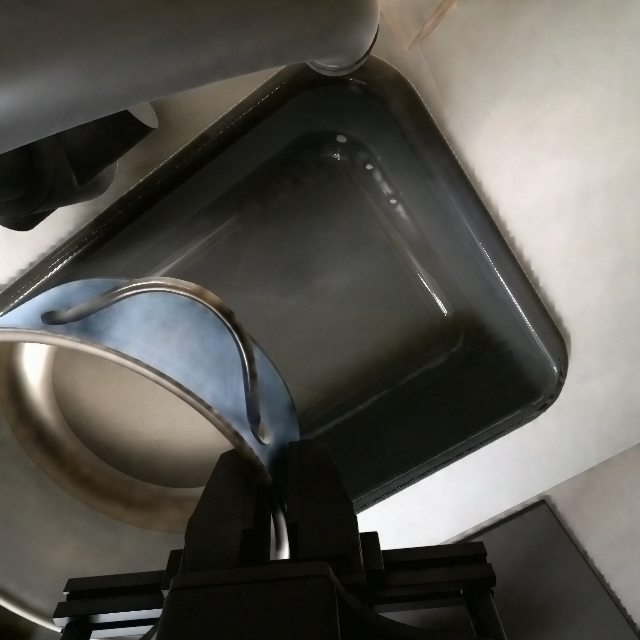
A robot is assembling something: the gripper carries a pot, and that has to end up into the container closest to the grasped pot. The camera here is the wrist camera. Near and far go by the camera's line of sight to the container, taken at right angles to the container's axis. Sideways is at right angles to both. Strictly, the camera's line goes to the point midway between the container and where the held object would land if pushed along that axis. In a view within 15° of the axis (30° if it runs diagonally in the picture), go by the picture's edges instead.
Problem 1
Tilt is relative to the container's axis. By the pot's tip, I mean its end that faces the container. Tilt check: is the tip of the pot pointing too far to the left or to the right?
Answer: right

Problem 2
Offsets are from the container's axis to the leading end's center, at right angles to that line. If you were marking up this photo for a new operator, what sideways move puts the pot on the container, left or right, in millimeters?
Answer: Right, 26.3 mm

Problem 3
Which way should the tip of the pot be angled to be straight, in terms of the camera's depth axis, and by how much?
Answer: Away from the camera, 10°

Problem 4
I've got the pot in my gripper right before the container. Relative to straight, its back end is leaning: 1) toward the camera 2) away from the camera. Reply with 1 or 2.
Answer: 2
